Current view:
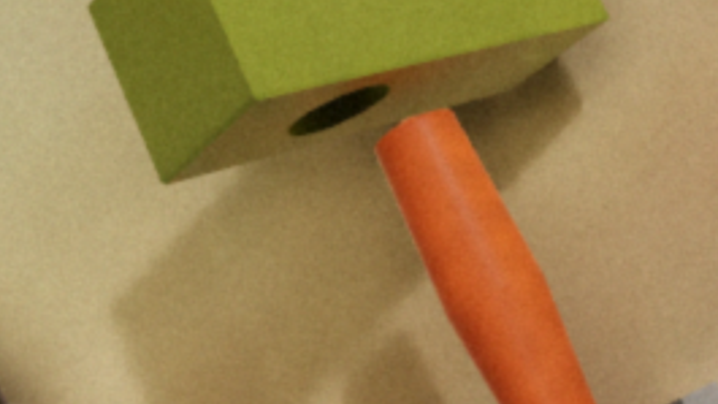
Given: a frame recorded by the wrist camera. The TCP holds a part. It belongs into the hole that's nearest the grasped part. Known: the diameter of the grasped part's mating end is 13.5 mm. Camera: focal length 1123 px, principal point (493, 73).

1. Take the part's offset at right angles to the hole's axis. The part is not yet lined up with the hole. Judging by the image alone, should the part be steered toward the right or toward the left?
Toward the left
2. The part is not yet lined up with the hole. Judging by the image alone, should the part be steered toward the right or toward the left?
Toward the left
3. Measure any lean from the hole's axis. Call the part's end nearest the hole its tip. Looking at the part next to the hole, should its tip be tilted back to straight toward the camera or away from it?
Its tip should be tilted back toward the camera.
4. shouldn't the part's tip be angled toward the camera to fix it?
yes
